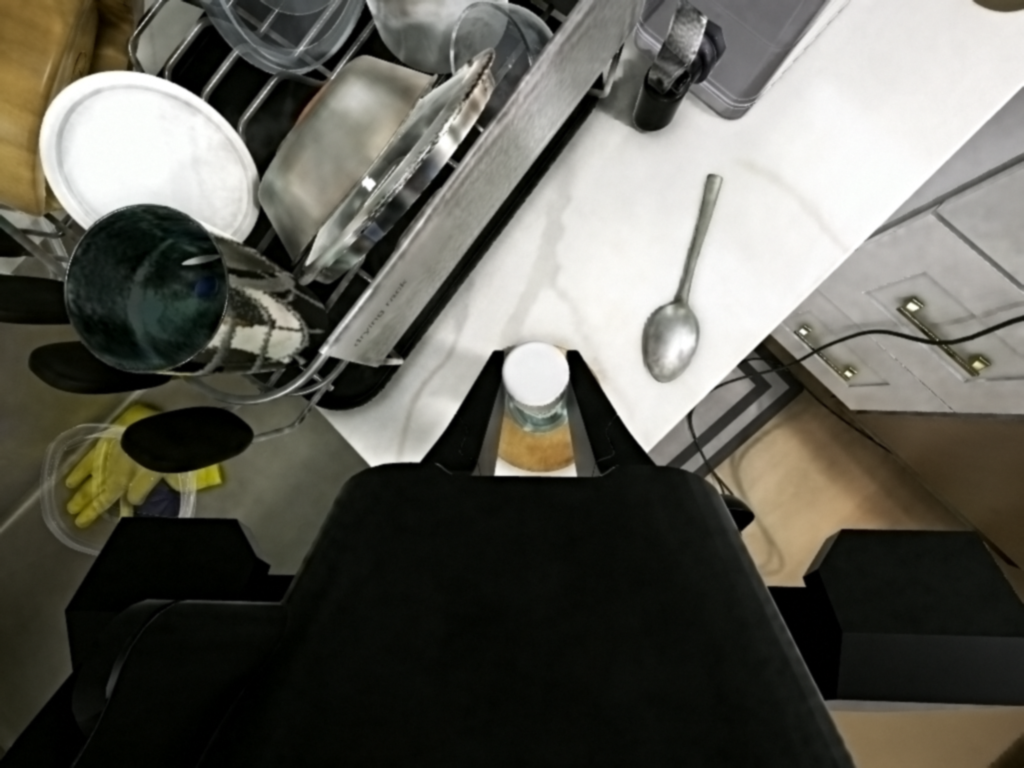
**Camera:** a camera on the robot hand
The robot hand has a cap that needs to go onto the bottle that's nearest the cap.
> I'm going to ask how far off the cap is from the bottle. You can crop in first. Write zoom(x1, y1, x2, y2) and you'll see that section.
zoom(510, 330, 610, 430)
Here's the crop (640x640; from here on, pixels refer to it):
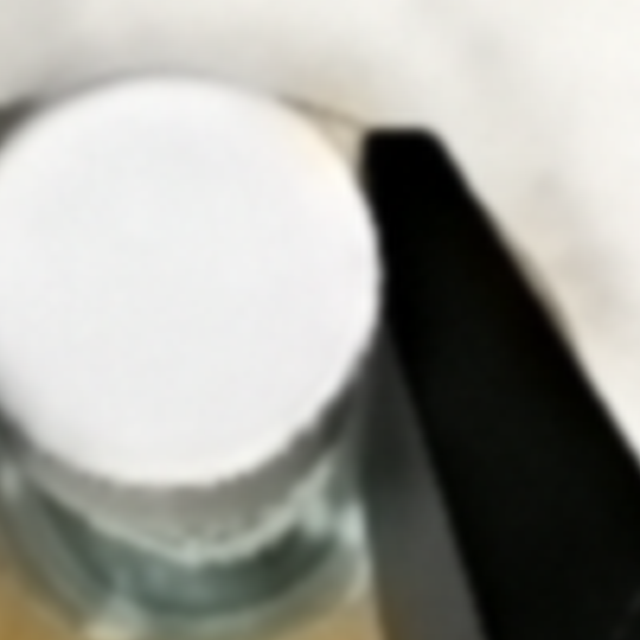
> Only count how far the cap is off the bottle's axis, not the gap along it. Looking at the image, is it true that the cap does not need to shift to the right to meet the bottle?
No
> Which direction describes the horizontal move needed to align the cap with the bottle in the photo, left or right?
Right
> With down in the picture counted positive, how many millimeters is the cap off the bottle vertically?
-4.9 mm
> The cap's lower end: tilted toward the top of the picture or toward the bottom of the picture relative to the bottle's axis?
Down
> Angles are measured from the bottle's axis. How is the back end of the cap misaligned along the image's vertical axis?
Tilted up
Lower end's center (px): [167, 341]
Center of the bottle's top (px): [188, 428]
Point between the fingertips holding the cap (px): [132, 190]
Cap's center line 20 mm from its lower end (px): [162, 277]
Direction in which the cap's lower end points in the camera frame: [0.07, 0.17, 0.98]
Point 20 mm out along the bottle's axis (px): [185, 424]
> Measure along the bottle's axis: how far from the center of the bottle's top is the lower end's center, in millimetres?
Can't tell exactly when looking along the axis: about 16 to 35 mm. A side view would settle it.
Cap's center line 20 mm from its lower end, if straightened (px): [161, 324]
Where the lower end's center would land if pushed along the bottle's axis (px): [172, 354]
